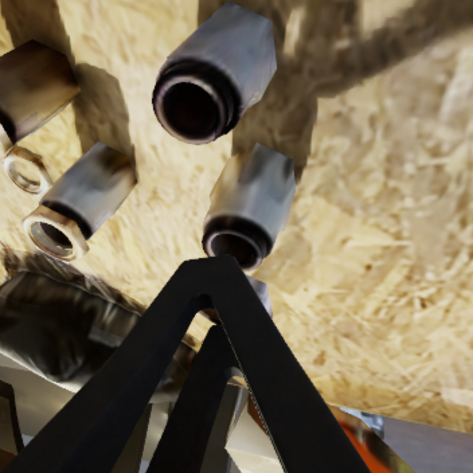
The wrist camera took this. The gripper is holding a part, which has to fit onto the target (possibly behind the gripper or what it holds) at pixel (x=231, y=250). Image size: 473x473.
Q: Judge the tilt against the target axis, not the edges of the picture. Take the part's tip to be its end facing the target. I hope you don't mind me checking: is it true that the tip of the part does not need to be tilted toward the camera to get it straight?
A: Yes
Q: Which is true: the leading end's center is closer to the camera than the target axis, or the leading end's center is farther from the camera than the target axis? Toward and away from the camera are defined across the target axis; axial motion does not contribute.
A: closer
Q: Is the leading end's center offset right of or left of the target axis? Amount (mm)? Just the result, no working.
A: right, 3.6 mm
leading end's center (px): (227, 293)
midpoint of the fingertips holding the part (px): (221, 295)
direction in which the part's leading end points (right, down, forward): [0.33, -0.67, 0.66]
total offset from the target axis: 4.4 mm
